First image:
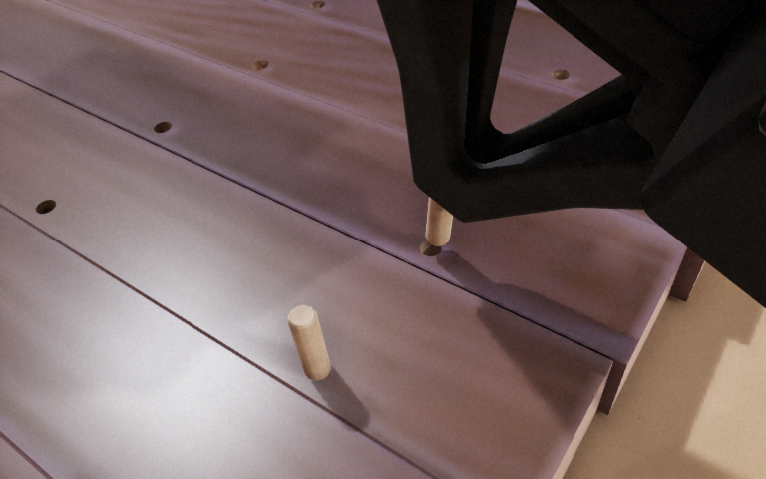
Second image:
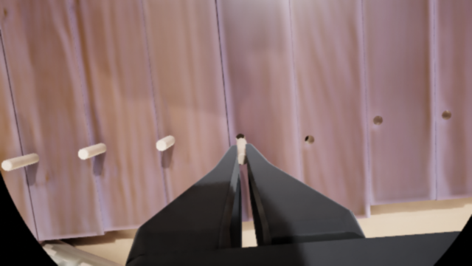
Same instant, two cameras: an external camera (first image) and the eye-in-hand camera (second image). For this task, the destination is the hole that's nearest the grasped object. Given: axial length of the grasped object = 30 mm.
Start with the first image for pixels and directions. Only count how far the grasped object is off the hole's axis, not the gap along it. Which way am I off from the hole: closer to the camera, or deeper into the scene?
Closer to the camera.

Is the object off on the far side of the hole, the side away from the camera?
No

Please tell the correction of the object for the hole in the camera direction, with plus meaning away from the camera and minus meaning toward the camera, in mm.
+0.7 mm

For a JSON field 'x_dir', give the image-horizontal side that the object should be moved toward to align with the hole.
left

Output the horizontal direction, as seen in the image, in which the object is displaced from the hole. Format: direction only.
right

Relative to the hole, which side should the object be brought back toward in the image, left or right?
Left

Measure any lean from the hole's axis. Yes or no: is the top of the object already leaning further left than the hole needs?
no

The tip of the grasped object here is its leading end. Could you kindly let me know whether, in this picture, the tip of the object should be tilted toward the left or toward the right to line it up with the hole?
The tip should be tilted toward the right.

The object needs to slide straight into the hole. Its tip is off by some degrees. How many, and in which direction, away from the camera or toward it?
4 degrees, away from the camera.

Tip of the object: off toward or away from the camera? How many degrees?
Away, 4°
